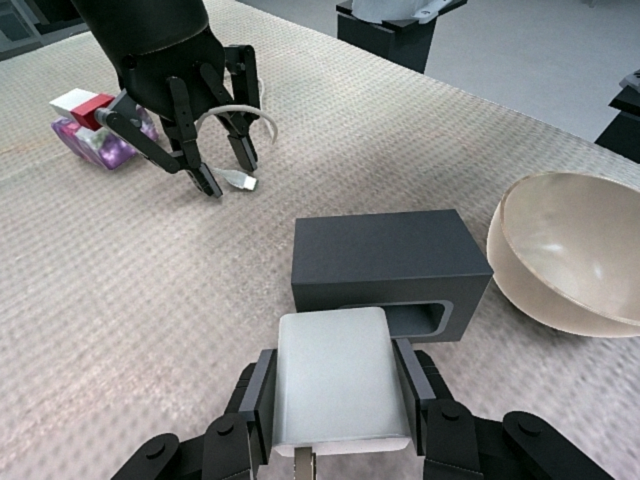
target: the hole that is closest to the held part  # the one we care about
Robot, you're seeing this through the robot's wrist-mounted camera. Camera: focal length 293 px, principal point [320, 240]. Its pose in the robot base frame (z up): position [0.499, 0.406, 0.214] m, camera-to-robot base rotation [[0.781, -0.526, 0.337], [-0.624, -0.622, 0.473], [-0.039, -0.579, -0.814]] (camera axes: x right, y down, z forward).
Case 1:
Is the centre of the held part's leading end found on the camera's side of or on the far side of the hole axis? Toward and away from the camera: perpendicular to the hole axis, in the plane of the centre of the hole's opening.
Camera's side

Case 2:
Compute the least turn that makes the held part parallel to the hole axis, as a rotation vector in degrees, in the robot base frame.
[-4, 2, -1]

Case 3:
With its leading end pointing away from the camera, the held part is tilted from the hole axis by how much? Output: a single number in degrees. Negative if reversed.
-5

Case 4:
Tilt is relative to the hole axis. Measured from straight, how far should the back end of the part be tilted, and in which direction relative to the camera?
5°, toward the camera

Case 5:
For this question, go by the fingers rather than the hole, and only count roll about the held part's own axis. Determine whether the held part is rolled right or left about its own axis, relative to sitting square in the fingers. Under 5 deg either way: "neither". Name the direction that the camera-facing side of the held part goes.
neither

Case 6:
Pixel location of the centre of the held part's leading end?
[332, 323]

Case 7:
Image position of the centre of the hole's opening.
[391, 321]

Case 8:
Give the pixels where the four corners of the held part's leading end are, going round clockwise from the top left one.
[277, 313], [385, 304], [381, 332], [287, 340]

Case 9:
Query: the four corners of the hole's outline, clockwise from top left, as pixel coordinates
[342, 307], [447, 302], [435, 333], [342, 338]

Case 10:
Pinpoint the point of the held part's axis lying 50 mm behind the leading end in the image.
[341, 445]

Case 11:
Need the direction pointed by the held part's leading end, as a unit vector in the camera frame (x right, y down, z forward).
[-0.04, -0.72, 0.70]

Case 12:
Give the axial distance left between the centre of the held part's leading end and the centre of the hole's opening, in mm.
4.5 mm

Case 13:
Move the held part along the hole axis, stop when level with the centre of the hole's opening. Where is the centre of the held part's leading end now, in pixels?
[332, 315]

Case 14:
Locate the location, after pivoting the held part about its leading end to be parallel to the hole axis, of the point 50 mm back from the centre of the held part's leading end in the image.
[339, 443]

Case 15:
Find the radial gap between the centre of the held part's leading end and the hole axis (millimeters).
31.6 mm
